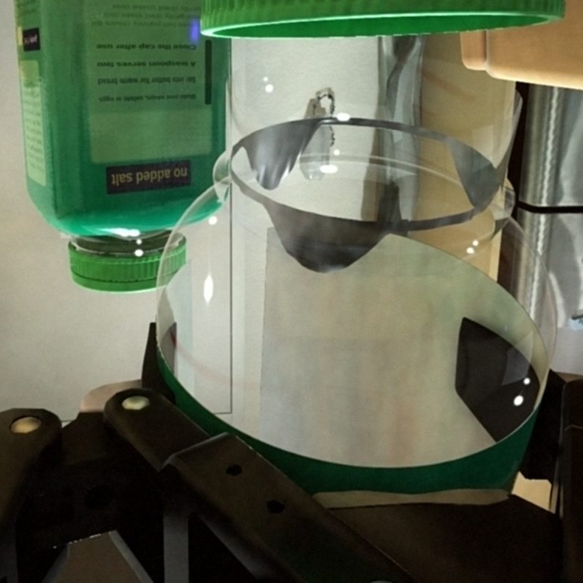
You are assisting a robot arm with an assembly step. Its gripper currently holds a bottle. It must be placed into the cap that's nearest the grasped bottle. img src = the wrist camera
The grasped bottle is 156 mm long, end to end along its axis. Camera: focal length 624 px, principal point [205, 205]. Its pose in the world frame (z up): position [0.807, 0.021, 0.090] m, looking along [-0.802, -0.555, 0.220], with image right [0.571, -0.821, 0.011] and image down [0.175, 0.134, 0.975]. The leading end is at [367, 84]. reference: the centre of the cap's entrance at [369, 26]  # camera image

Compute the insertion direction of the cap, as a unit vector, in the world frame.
[0.00, 0.00, -1.00]
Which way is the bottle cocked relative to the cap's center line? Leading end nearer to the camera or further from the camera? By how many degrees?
nearer, 14°
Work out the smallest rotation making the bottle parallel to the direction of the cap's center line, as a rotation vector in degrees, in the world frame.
[-8, 12, 0]
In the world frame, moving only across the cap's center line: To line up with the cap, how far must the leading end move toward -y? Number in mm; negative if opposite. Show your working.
Move to the right ≈ -0.1 mm, along [0.76, -0.65, 0.00]
Move further from the camera ≈ 0.2 mm, along [-0.65, -0.76, 0.00]
y: -0.1 × -0.65 + 0.2 × -0.76 = -0.1 mm
Answer: 0.1
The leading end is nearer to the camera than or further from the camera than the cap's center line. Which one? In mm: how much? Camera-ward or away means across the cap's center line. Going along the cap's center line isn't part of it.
Unclear from this view: probably between 7.0 mm nearer and 7.0 mm further. I'd look again from closer, or from another side.
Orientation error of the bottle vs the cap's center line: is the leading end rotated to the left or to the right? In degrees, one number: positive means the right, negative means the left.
4
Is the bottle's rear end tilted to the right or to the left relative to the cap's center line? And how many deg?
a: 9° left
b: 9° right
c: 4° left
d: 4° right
c
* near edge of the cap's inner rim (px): [370, 14]
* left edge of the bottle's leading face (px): [228, 76]
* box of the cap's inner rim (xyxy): [213, 13, 548, 33]
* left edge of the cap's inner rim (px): [215, 29]
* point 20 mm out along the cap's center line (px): [364, 139]
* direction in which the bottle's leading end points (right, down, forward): [-0.01, -0.89, -0.46]
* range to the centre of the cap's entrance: 11.7 cm
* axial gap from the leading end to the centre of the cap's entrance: 10.1 mm
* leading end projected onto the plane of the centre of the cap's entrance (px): [370, 26]
